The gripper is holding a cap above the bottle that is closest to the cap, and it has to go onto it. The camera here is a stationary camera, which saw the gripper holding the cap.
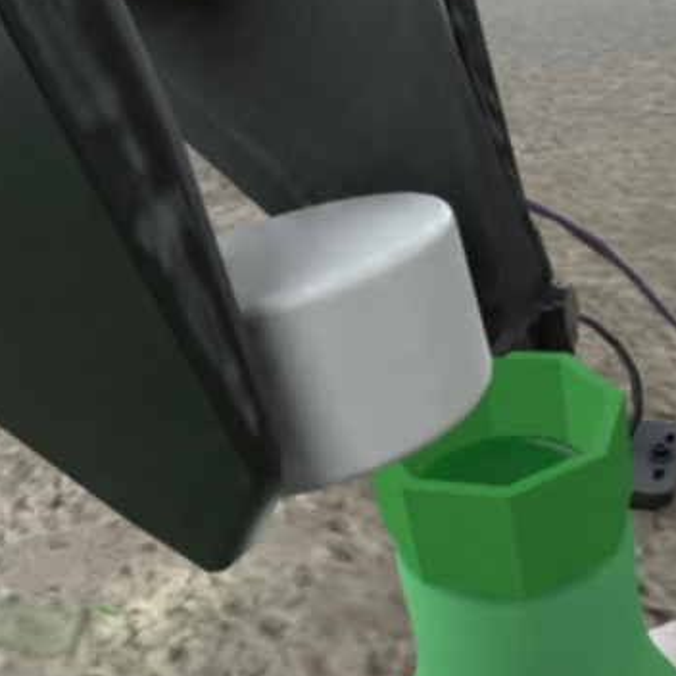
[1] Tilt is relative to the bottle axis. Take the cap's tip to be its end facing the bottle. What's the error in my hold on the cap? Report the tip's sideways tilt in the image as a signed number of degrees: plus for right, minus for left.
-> 4°

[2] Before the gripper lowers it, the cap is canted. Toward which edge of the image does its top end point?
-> Left

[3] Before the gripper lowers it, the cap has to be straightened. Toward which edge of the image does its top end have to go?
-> Right

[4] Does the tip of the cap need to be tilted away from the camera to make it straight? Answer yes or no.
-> yes

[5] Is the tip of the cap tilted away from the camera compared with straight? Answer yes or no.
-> no

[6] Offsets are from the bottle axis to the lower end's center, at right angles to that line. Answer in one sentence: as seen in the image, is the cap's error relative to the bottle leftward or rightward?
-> Its error is leftward.

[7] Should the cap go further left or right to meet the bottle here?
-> right

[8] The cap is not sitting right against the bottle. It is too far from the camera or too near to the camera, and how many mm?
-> Too near to the camera, by 2.5 mm.
